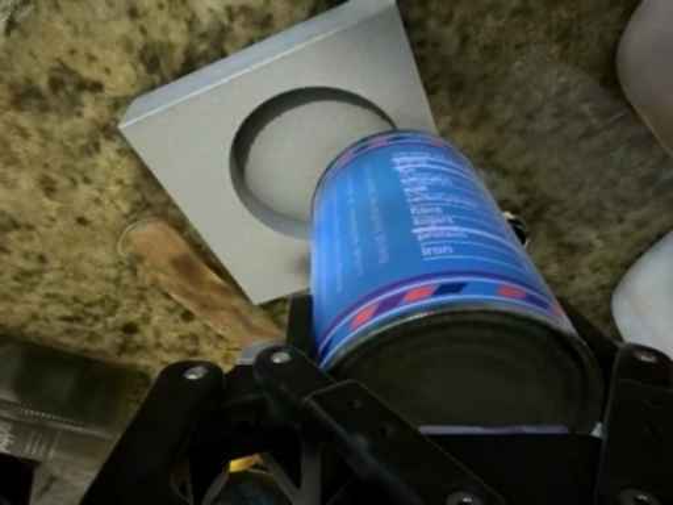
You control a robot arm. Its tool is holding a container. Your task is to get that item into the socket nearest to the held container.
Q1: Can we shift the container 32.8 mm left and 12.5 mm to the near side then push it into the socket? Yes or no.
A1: No. Tilt the container's tail end 7.8° to the far side, pivoting on its leading end. Then make that move, and slide it straight in.
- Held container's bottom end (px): (397, 212)
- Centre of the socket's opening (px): (318, 172)
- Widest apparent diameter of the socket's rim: 178 px
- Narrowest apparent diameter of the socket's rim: 153 px
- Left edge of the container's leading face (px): (311, 222)
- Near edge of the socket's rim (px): (305, 87)
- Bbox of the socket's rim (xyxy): [229, 86, 407, 240]
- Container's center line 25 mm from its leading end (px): (405, 243)
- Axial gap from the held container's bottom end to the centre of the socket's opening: 19.3 mm
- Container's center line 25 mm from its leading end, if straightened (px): (404, 250)
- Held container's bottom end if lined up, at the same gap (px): (318, 196)
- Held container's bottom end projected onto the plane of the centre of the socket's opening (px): (392, 187)
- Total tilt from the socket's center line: 7.9°
